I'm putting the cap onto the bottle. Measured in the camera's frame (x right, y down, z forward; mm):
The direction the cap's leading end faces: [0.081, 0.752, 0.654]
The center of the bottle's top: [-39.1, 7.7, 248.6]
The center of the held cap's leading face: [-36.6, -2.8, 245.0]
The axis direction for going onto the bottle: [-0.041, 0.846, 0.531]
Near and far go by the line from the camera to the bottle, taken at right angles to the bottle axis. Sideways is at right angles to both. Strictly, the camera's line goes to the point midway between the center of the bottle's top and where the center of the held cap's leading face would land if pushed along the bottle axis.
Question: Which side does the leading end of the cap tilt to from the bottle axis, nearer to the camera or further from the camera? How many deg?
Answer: further, 8°

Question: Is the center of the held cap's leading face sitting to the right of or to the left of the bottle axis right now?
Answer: right

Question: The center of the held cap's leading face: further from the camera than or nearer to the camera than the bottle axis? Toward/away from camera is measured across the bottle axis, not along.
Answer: further

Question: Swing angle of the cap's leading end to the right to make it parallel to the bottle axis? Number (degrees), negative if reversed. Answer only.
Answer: -8
